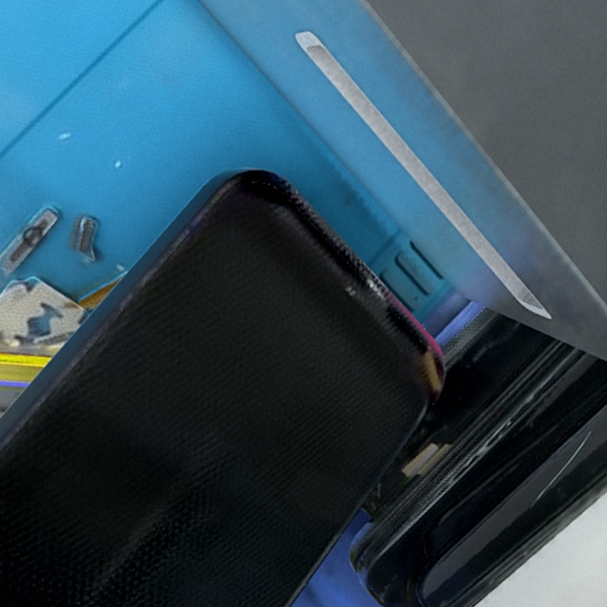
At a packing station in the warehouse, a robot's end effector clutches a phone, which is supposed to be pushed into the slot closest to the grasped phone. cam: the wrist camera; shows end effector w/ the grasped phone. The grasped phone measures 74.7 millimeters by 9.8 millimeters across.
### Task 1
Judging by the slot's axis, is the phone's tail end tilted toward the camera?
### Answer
Yes

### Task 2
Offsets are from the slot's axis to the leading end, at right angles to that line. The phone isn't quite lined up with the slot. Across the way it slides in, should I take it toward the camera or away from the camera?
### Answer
toward

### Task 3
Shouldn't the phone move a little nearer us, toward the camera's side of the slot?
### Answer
Yes

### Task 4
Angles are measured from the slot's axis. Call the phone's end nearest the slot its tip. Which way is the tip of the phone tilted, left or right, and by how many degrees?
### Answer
Left, 5 degrees

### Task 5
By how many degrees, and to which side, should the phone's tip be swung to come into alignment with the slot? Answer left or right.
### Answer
5 degrees, right

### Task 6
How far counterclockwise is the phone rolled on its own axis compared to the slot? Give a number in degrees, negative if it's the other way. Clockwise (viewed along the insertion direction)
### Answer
-8
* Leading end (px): (361, 266)
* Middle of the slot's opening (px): (431, 187)
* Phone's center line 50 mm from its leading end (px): (211, 458)
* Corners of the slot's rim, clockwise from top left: (302, 47), (321, 44), (545, 311), (518, 300)
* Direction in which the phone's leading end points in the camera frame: [0.59, -0.76, 0.28]
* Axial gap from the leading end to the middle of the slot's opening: 20.7 mm
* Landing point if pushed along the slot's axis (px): (426, 197)
